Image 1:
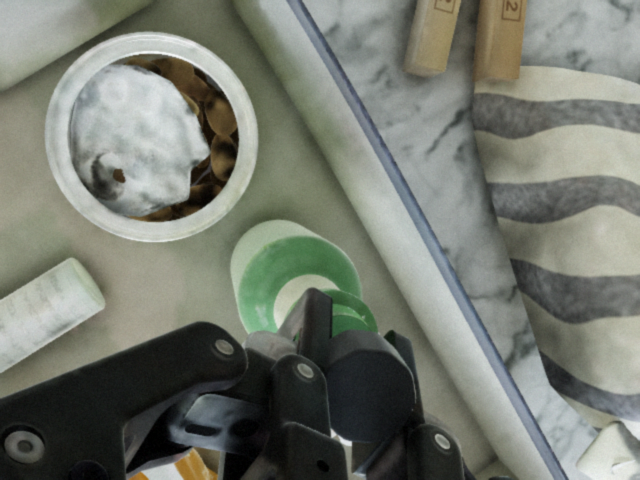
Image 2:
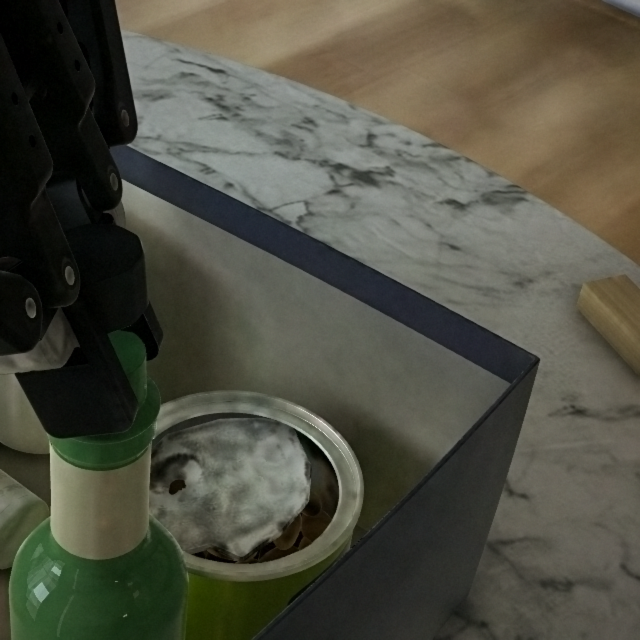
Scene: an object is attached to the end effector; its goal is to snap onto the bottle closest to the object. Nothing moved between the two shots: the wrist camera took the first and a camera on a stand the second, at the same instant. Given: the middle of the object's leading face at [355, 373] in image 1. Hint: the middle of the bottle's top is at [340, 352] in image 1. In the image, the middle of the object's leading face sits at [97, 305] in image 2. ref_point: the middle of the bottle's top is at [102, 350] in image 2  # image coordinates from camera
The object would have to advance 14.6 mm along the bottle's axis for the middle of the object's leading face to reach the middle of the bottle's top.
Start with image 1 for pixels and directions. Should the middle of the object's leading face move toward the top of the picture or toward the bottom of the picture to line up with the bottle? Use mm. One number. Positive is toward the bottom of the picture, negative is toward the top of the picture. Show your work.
Leading end at [355, 373], bottle at [340, 352]
Gap along the axis ≈ 14.6 mm
Pushed straight on, it lands at [344, 357]
Its miss has a component of 5.4 px toward the bottom of the picture
Scale that way ≈ 3.73 px/mm
Offset = 5.4 / 3.73 = 1.4 mm
So: -1.4
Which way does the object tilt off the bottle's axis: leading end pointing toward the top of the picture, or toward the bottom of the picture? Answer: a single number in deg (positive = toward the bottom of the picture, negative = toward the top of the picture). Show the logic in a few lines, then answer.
Leading end at [355, 373]
10 mm back along its center line: [362, 389]
If it were straight, that would be at [364, 385]
The difference has a component of 4.1 px toward the bottom of the picture
At about 4.28 px/mm, that's 4.1 / 4.28 = 1.0 mm
Its tail end leans asin(1.0 / 10) = 6° that way, so its leading end points toward the top of the picture
So: -6
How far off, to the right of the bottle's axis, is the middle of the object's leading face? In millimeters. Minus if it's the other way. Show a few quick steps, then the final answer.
Leading end at [355, 373], bottle at [340, 352]
Gap along the axis ≈ 14.6 mm
Pushed straight on, it lands at [344, 357]
Its miss has a component of 3.8 px to the right
Scale that way ≈ 3.74 px/mm
Offset = 3.8 / 3.74 = 1.0 mm
So: 1.0
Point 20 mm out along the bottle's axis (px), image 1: [356, 373]
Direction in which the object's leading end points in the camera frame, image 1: [-0.11, -0.18, 0.98]
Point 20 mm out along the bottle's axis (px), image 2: [103, 282]
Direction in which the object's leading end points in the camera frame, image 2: [-0.01, 0.78, 0.62]
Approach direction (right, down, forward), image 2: [-0.11, 0.77, 0.63]
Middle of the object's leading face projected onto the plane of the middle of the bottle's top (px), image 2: [97, 354]
